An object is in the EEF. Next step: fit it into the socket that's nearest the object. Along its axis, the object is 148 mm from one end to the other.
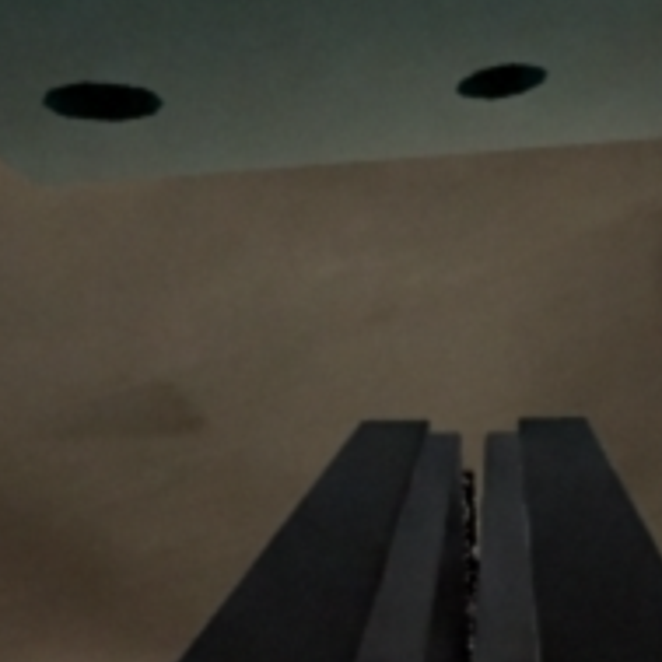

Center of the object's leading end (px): [468, 469]
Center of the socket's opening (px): [501, 82]
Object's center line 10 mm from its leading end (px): [472, 559]
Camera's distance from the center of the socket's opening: 6.4 cm
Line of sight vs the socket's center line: 72.9°
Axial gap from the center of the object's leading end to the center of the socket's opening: 30.3 mm
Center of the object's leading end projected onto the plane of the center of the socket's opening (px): [410, 96]
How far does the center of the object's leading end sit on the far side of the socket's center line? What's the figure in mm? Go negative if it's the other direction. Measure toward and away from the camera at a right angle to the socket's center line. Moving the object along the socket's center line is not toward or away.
-0.3
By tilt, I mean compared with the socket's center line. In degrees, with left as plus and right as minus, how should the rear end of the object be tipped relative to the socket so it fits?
-6.9°
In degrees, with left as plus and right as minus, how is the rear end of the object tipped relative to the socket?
+6.9°
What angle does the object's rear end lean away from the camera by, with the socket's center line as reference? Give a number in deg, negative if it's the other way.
14.0
